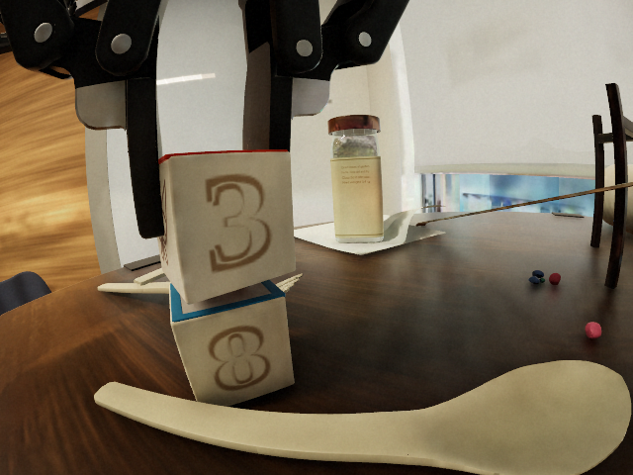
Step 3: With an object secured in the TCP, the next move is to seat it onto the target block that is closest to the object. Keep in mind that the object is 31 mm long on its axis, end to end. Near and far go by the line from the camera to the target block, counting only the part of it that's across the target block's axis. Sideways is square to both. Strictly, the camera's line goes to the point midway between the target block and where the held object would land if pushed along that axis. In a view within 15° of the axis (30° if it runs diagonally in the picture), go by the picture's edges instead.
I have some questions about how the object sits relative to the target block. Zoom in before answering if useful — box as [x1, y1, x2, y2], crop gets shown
[130, 70, 380, 320]
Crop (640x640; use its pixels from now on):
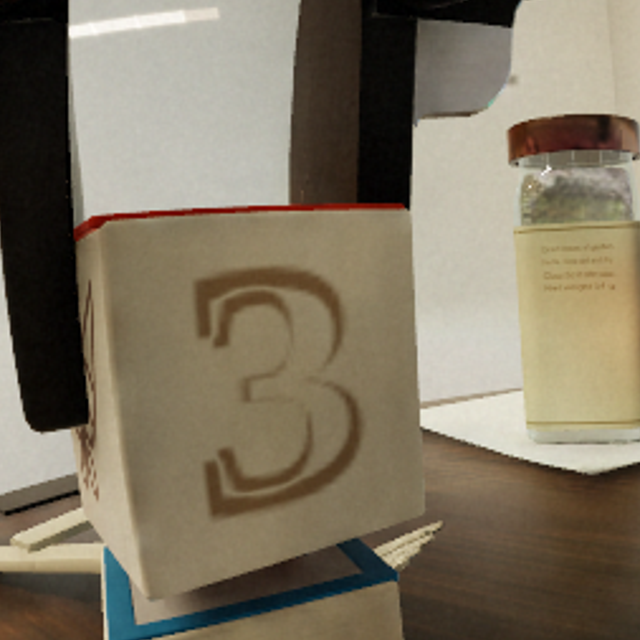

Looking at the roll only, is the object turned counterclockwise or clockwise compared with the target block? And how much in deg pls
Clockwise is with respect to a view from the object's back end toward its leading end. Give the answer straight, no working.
11 degrees counterclockwise

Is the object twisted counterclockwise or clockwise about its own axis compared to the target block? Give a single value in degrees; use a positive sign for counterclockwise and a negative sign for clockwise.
11

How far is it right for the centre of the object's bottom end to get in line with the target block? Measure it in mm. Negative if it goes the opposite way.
-1.6

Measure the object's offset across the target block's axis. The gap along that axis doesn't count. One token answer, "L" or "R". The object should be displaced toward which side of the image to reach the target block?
L

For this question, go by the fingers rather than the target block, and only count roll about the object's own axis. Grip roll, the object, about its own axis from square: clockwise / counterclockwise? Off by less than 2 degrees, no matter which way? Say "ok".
counterclockwise

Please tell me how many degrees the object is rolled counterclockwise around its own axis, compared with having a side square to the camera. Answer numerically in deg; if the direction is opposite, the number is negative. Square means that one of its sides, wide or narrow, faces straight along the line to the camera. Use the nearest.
19
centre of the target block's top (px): x=230, y=558
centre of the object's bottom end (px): x=238, y=518
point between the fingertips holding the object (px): x=208, y=375
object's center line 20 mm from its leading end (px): x=211, y=327
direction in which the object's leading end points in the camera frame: [0.06, 0.97, 0.23]
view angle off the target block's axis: 70 degrees
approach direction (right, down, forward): [0.07, 0.97, 0.21]
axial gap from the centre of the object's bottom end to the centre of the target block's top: 4.5 mm
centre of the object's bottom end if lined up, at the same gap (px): x=223, y=519
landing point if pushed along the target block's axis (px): x=245, y=558
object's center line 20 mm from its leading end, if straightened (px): x=211, y=327
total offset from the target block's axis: 1.8 mm
